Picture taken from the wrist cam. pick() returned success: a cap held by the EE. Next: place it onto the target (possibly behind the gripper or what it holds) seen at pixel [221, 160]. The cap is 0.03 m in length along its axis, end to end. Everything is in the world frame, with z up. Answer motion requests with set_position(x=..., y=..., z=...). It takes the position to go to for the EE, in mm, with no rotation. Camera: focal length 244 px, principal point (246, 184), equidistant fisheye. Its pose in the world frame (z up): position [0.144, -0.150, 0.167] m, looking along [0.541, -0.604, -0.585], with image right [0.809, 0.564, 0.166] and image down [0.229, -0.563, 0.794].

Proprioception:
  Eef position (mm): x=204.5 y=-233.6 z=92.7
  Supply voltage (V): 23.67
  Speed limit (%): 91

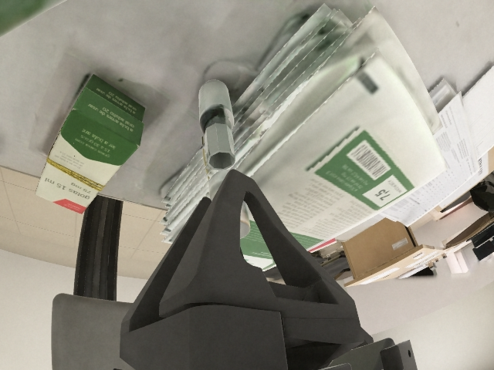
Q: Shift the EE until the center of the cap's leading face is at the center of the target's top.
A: set_position(x=202.5, y=-233.3, z=77.7)
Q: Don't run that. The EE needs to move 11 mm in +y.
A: set_position(x=204.5, y=-222.6, z=92.7)
